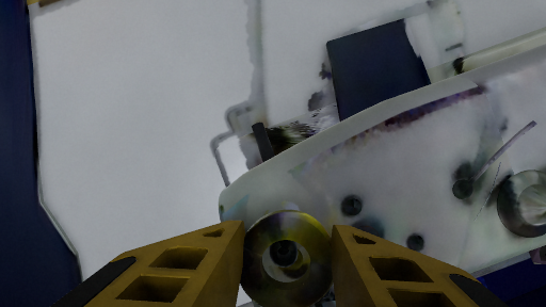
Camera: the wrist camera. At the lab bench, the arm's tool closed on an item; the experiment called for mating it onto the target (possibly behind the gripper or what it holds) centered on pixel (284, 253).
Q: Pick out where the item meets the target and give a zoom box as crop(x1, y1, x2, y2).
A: crop(200, 157, 350, 307)
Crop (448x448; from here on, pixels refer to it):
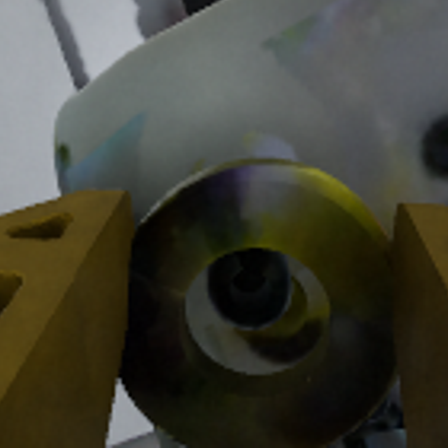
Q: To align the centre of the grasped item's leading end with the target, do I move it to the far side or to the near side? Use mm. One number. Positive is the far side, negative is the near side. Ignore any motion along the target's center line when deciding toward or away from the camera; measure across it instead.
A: 0.2
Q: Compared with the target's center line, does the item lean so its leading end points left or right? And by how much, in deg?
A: 5° right
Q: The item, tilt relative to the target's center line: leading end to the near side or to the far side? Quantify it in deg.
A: 2° to the near side
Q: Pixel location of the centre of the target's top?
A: (251, 289)
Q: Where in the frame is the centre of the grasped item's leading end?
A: (254, 301)
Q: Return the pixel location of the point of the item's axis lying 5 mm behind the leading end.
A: (252, 320)
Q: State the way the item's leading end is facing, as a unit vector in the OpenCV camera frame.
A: [0.07, -0.06, 1.00]
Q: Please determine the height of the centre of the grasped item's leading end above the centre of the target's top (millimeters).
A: 4.2
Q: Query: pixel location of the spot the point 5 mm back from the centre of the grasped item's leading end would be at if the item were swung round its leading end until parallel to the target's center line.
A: (256, 318)
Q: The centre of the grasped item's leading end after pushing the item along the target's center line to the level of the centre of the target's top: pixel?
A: (252, 287)
